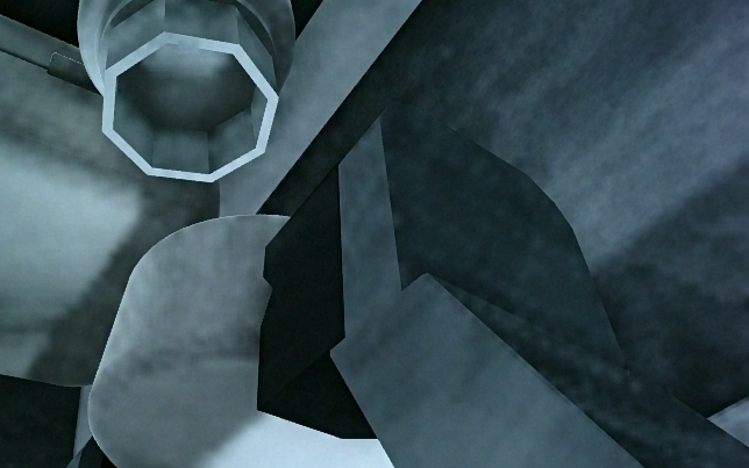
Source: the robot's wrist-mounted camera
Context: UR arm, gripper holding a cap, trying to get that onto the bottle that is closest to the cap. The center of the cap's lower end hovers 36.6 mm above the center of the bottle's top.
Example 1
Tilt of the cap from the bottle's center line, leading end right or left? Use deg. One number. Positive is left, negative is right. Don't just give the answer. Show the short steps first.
Leading end at x=274, y=323
10 mm back along its center line: x=262, y=409
If it were straight, that would be at x=284, y=410
The difference has a component of 21.4 px left
At about 11.11 px/mm, that's 21.4 / 11.11 = 1.9 mm
Its tail end leans asin(1.9 / 10) = 11° that way, so its leading end points right
Answer: -11

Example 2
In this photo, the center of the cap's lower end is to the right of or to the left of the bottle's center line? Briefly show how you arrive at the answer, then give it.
Leading end at x=274, y=323, bottle at x=189, y=114
Gap along the axis ≈ 36.6 mm
Pushed straight on, it lands at x=249, y=113
Its miss has a component of 59.4 px right
Scale that way ≈ 7.4 px/mm
Offset = 59.4 / 7.4 = 8.0 mm
Answer: right

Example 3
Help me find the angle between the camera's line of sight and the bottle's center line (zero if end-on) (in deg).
34°

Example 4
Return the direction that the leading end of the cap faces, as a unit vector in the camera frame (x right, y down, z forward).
[0.07, -0.72, 0.70]

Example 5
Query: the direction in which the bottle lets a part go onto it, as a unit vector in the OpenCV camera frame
[-0.12, -0.73, 0.67]

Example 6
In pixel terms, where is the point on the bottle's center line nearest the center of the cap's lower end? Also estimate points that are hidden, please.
x=193, y=327
